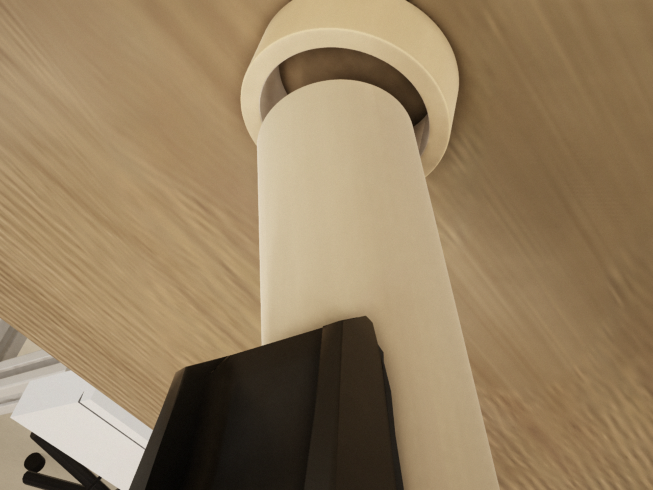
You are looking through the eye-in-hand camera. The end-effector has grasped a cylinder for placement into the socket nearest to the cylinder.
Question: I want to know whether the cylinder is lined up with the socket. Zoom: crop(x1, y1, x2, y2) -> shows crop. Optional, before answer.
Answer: crop(150, 0, 510, 360)
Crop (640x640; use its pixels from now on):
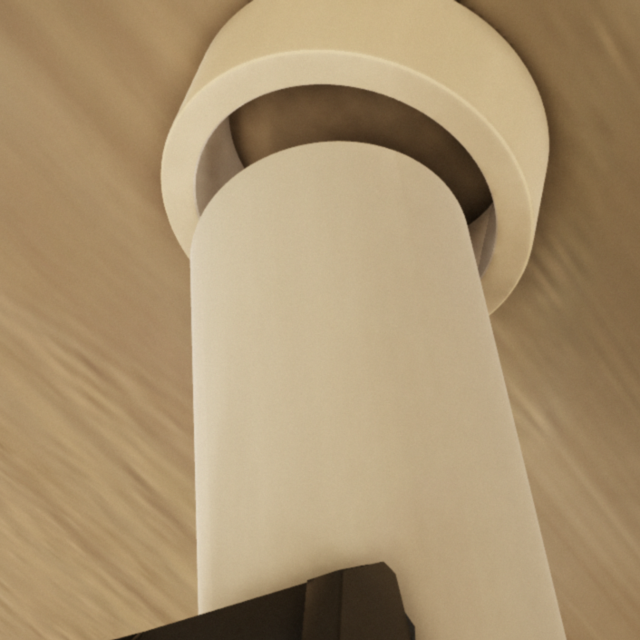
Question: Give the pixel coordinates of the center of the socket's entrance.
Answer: [342, 217]
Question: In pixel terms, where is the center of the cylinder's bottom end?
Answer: [330, 257]
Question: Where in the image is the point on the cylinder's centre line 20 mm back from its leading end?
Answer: [347, 392]
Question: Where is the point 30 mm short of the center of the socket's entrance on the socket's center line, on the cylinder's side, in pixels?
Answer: [277, 422]
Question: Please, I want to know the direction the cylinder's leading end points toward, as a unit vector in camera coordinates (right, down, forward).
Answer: [-0.07, -0.72, 0.69]
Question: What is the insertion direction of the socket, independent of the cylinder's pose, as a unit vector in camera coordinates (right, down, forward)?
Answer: [0.22, -0.74, 0.64]
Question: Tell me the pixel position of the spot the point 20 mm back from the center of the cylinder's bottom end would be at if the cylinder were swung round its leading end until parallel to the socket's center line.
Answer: [285, 395]
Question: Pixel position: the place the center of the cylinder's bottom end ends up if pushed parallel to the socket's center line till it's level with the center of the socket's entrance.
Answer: [342, 217]
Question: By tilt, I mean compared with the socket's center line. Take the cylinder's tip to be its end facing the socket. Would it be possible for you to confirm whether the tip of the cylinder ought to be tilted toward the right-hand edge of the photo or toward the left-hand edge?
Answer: It ought to be tilted toward the right-hand edge.
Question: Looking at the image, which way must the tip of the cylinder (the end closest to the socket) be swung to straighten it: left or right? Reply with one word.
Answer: right
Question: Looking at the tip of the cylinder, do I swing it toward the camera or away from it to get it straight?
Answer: Toward
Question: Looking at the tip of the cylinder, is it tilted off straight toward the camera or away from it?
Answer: Away
